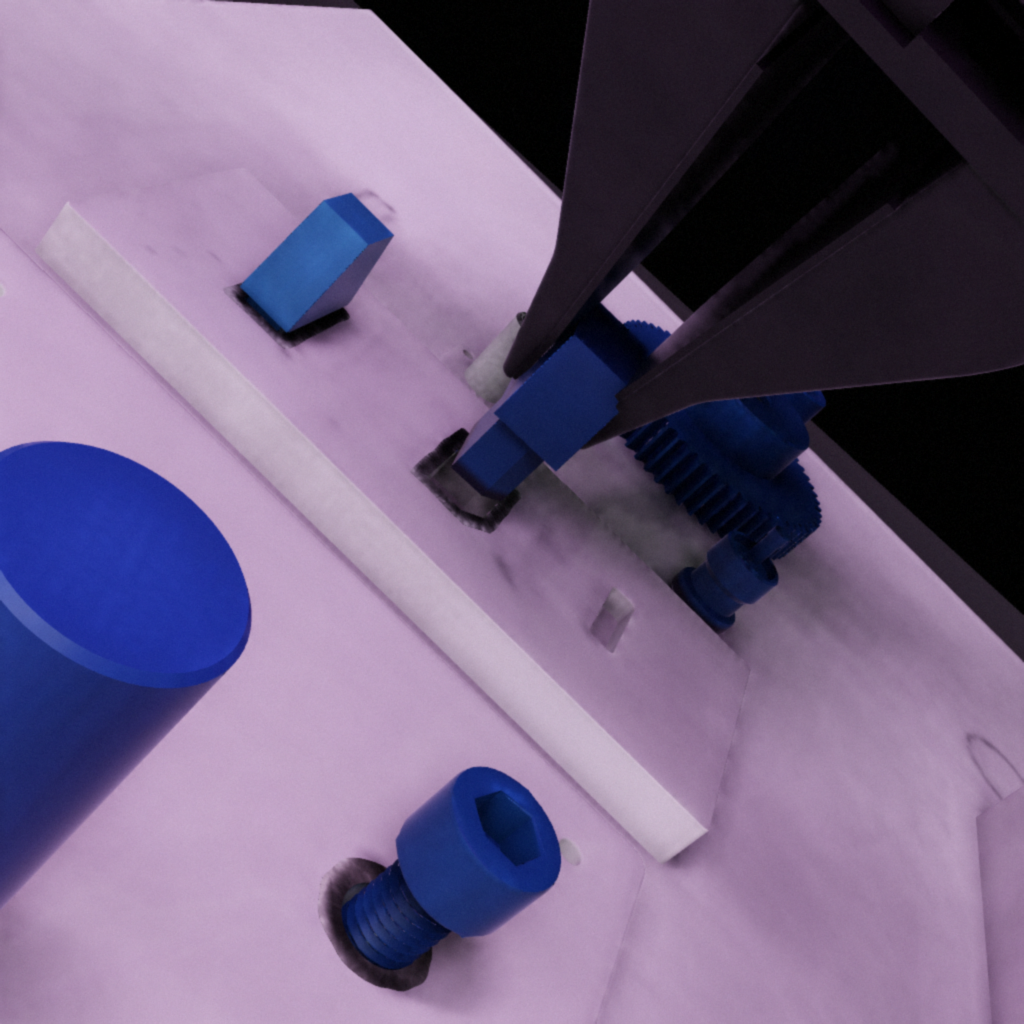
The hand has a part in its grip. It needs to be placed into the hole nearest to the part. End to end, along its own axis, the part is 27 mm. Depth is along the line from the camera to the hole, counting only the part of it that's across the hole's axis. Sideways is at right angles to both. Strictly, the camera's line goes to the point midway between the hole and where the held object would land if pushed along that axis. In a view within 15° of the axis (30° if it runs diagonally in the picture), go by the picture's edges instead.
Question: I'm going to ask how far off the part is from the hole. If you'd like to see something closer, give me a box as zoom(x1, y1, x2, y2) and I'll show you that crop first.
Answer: zoom(380, 270, 720, 610)
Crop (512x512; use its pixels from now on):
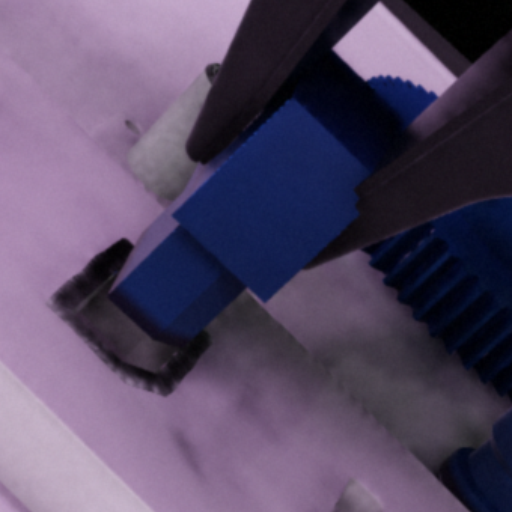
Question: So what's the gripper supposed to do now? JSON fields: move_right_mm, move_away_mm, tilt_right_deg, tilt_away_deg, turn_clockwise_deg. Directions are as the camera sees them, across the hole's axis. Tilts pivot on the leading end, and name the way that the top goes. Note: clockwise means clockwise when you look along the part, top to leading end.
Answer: {"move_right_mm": 0.3, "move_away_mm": -0.5, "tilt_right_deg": -1, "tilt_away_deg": -2, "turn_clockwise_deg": 0}
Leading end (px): (158, 294)
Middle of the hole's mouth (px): (139, 318)
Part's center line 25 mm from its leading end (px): (338, 121)
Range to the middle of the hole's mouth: 18.9 cm
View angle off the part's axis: 67°
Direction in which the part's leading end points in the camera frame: [-0.67, 0.62, 0.40]
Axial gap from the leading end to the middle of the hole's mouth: 3.0 mm
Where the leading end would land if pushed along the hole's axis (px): (139, 314)
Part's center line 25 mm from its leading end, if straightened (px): (331, 118)
